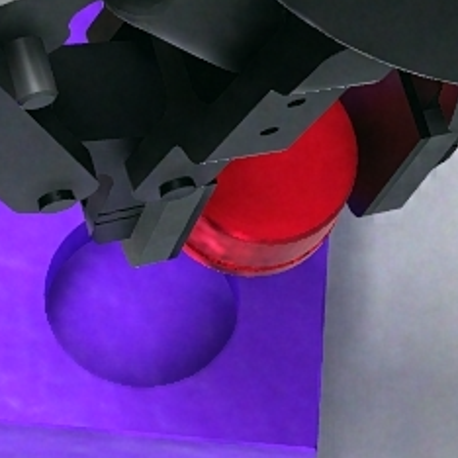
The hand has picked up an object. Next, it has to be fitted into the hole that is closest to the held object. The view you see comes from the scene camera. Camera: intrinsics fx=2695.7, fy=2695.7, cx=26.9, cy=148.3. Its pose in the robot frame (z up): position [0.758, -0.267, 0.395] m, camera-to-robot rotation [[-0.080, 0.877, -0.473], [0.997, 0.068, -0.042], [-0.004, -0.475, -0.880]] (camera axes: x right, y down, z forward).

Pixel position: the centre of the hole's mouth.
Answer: (142, 294)
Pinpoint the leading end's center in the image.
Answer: (244, 181)
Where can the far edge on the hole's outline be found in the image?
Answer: (152, 205)
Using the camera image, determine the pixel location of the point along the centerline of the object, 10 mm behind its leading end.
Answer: (258, 159)
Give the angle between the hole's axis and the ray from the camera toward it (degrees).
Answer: 25
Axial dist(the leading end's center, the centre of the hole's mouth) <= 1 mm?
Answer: no
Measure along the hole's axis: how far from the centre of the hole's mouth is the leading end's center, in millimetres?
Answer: 37.1 mm
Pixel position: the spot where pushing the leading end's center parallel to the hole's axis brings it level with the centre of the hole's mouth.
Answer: (230, 285)
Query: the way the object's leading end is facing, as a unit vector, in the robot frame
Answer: [-0.13, -0.14, -0.98]
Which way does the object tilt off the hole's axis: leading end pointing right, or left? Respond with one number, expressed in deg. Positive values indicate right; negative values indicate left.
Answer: -8
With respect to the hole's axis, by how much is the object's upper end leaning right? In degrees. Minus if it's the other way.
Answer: 8
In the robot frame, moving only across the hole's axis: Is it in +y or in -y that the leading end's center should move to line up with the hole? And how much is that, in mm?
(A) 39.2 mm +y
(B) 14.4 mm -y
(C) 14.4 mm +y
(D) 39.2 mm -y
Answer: B
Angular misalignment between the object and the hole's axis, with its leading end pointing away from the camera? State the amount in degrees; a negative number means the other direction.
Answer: 7
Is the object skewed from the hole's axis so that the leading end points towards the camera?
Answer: no
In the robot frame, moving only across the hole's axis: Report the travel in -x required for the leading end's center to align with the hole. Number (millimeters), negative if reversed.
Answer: -2.6
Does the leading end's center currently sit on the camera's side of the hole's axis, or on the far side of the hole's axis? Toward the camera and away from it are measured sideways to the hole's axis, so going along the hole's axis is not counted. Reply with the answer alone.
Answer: far side
